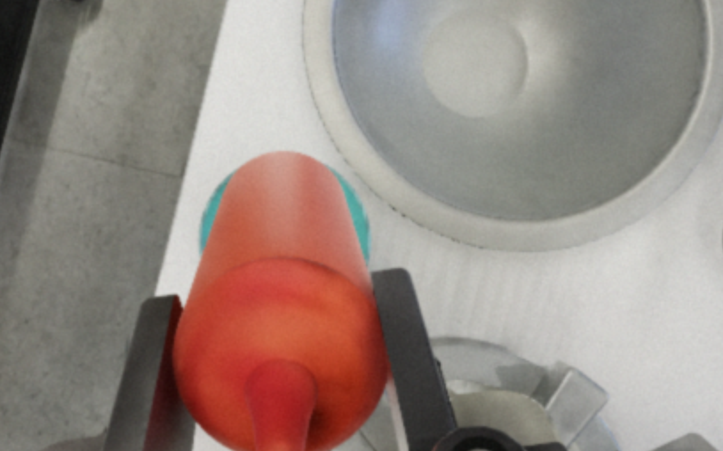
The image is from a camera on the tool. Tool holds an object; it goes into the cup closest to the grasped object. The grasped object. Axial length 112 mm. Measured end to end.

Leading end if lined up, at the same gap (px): [284, 242]
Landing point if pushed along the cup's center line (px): [283, 210]
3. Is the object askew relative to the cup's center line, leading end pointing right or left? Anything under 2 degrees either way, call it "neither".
neither
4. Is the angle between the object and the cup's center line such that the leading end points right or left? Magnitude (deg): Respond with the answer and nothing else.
0 degrees
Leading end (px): [283, 210]
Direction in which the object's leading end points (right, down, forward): [-0.01, -0.21, 0.98]
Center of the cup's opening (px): [284, 240]
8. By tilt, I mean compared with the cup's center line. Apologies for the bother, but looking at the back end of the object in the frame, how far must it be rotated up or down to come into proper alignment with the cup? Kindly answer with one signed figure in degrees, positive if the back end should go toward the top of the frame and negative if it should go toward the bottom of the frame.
+16°
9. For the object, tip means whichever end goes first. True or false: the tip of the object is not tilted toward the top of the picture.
False
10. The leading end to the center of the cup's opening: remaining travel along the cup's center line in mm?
Can't tell exactly when looking along the axis: probably 0 to 12 mm. A look from the side would settle it.
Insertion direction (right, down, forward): [-0.01, 0.06, 1.00]
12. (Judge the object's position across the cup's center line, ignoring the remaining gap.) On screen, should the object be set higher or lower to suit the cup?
lower
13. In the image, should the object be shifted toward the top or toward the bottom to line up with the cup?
Toward the bottom
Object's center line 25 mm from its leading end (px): [283, 240]
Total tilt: 16 degrees
